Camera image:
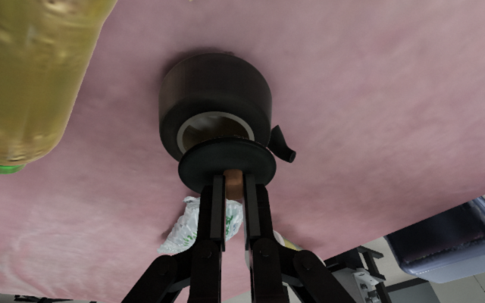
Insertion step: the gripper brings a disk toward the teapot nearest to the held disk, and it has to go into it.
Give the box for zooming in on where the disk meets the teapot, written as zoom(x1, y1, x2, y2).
zoom(120, 40, 280, 200)
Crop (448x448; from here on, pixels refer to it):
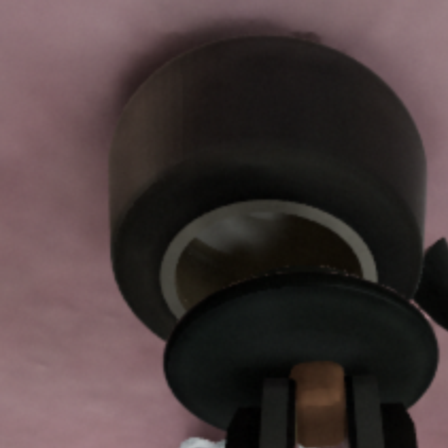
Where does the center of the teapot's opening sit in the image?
(270, 287)
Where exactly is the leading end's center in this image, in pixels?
(301, 328)
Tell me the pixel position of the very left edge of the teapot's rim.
(174, 287)
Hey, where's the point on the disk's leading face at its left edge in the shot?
(209, 329)
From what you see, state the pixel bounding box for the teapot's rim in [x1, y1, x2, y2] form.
[174, 213, 362, 347]
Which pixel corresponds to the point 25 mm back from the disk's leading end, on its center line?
(305, 420)
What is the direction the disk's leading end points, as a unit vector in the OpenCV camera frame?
[-0.07, -0.76, 0.65]
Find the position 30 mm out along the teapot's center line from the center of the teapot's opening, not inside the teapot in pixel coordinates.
(268, 374)
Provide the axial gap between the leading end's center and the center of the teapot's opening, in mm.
26.3 mm
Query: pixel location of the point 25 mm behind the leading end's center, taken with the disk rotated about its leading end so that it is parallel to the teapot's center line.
(304, 417)
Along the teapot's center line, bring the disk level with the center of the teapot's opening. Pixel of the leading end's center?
(299, 252)
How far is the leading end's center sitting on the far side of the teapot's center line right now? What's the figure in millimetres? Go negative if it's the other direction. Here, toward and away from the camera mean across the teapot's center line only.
-12.4
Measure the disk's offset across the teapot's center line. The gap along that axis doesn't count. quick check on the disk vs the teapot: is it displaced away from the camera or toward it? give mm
toward the camera, 12.4 mm
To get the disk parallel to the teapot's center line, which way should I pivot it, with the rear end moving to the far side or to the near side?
Near side
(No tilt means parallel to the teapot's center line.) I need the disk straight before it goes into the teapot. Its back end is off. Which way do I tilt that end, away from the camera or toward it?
Toward the camera.
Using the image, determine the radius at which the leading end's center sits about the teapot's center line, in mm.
14.6 mm
